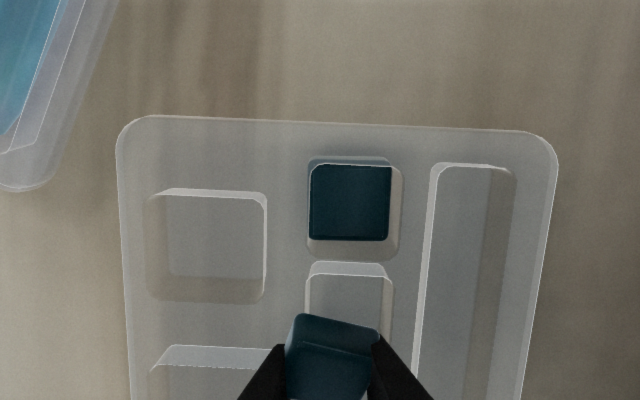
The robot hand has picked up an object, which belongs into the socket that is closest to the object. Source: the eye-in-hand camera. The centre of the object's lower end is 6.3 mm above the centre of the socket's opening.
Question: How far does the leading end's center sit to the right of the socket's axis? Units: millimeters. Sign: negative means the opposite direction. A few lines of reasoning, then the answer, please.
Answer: Leading end at [327, 345], socket at [347, 318]
Gap along the axis ≈ 6.3 mm
Pushed straight in, it lands at [327, 331]
Its miss has a component of 20.8 px to the left
Scale that way ≈ 3.95 px/mm
Offset = 20.8 / 3.95 = 5.3 mm
Final answer: -5.3
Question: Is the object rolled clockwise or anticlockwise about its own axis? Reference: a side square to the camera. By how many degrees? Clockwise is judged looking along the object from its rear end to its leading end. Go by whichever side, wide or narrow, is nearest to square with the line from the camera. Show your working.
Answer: Across its leading end, its midline runs from [286, 336] to [367, 353]
Square to the camera, that would run from [285, 344] to [369, 346]
So it's rolled about 15° clockwise
Final answer: clockwise, 15°
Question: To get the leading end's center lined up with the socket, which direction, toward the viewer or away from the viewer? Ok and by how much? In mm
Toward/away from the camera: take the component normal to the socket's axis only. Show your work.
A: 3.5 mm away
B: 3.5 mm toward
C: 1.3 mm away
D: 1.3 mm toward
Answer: Leading end at [327, 345], socket at [347, 318]
Gap along the axis ≈ 6.3 mm
Pushed straight in, it lands at [327, 331]
Its miss has a component of 12.5 px away from the viewer
Scale that way ≈ 3.59 px/mm
Offset = 12.5 / 3.59 = 3.5 mm
Final answer: B
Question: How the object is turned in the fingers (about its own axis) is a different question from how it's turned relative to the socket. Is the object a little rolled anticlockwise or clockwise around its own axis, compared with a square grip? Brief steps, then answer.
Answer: Across its leading end, its midline runs from [286, 336] to [367, 353]
Square in the fingers, that would run from [285, 344] to [369, 345]
So it's rolled about 17° clockwise
Final answer: clockwise
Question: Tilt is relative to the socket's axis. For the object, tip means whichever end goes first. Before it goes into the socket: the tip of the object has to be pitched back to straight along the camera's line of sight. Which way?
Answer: Away from the lens
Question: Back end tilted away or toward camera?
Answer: away
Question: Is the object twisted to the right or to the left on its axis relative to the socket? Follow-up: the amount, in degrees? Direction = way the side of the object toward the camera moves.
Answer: right, 13°
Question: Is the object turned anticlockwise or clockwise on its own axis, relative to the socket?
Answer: clockwise
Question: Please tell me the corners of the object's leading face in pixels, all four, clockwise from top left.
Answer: [296, 307], [381, 326], [354, 378], [277, 363]
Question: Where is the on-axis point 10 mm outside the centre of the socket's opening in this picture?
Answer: [349, 339]
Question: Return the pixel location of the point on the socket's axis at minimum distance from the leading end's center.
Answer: [348, 331]
